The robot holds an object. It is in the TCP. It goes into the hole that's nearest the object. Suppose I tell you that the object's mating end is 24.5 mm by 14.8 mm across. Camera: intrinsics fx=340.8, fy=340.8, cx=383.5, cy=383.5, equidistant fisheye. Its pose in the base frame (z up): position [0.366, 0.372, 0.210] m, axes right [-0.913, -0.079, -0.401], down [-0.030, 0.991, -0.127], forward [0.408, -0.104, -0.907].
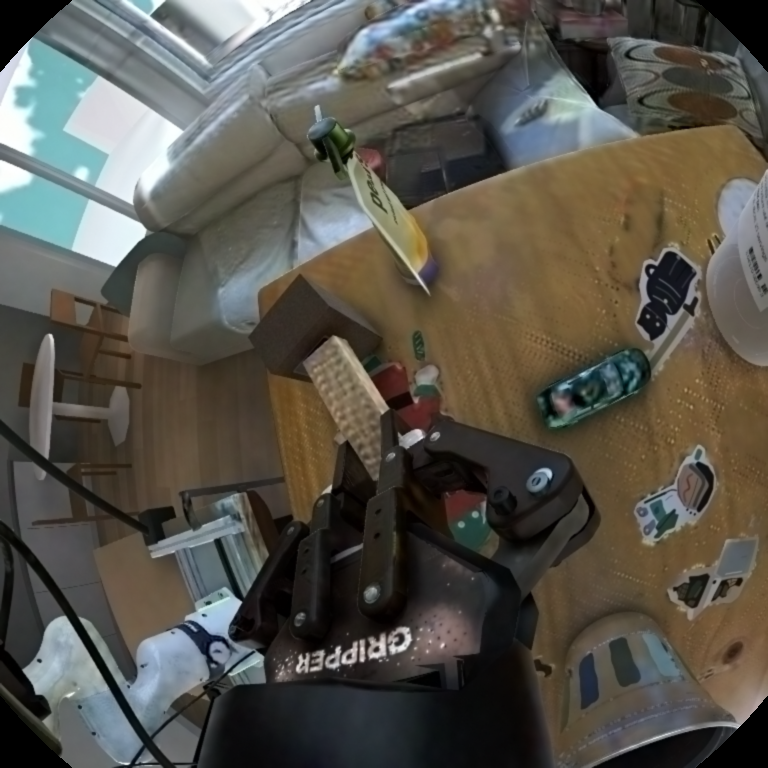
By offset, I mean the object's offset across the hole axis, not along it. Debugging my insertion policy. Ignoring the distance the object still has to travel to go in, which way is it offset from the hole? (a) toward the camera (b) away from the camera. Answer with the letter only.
a

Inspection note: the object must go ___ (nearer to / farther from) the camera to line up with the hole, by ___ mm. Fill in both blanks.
Farther from, 12.1 mm

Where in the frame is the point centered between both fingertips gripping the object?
[376, 440]

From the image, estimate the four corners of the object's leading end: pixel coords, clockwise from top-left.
[301, 362], [333, 334], [346, 339], [316, 365]

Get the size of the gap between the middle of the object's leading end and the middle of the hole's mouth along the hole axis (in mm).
7.1 mm

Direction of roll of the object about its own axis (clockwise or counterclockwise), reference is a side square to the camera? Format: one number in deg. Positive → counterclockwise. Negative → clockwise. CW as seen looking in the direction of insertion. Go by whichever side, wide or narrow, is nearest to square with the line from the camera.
23

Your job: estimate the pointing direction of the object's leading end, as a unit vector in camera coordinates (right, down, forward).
[-0.52, -0.81, 0.27]

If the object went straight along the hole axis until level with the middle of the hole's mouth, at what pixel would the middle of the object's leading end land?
[317, 342]

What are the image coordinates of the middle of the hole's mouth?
[317, 357]

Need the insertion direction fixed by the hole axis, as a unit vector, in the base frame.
[0.73, -0.69, 0.00]

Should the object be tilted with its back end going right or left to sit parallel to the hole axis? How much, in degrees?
right, 7 degrees

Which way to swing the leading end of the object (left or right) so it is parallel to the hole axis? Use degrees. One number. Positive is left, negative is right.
7

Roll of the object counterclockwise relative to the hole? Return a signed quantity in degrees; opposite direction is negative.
2

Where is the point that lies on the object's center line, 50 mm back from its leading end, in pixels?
[369, 427]

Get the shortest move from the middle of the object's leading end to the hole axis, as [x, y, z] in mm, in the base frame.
[6.1, 6.4, -9.8]

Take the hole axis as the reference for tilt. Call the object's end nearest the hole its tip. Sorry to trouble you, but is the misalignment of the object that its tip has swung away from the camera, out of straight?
No

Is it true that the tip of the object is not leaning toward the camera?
No

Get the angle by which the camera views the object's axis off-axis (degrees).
64 degrees

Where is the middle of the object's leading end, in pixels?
[324, 350]

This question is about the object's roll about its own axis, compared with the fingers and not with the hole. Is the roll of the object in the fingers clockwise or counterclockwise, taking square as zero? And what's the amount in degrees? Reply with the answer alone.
counterclockwise, 2 degrees
